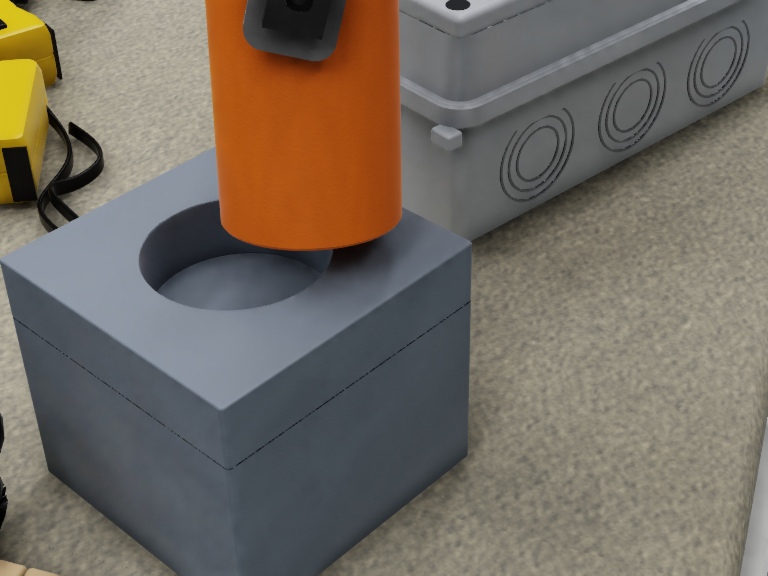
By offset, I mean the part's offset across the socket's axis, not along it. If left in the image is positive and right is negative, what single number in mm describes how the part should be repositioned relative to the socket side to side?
+21.0 mm
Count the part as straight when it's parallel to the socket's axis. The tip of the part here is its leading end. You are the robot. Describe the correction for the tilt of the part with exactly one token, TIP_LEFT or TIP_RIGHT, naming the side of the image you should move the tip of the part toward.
TIP_RIGHT
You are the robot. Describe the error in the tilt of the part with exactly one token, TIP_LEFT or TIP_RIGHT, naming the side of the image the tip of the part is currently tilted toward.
TIP_LEFT
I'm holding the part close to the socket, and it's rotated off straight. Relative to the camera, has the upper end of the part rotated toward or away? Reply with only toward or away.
away
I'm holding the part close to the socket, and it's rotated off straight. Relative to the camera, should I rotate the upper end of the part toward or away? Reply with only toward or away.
toward
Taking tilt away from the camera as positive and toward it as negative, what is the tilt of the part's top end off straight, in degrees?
+13°
